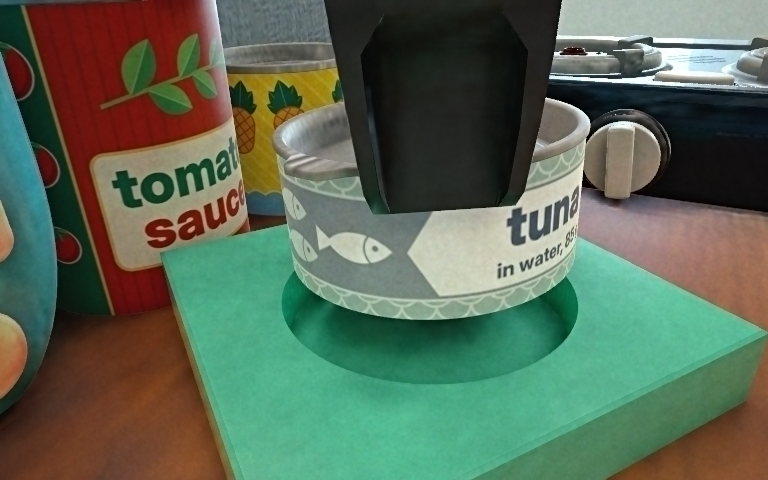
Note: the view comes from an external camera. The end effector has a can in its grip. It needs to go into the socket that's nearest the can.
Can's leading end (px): [430, 244]
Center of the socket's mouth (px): [426, 286]
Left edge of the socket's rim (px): [285, 283]
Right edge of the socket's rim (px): [574, 289]
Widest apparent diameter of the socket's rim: 296 px
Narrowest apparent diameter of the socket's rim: 157 px
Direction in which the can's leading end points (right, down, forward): [0.07, 0.90, 0.43]
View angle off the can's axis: 64°
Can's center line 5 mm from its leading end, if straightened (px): [430, 225]
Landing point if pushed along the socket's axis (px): [430, 271]
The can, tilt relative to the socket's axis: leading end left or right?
Right
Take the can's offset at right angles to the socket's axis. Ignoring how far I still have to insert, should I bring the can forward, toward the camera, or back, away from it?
I should bring it forward.
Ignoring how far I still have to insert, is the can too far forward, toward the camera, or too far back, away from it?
It's too far back.
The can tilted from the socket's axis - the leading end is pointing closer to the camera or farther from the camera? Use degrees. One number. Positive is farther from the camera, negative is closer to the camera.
-1
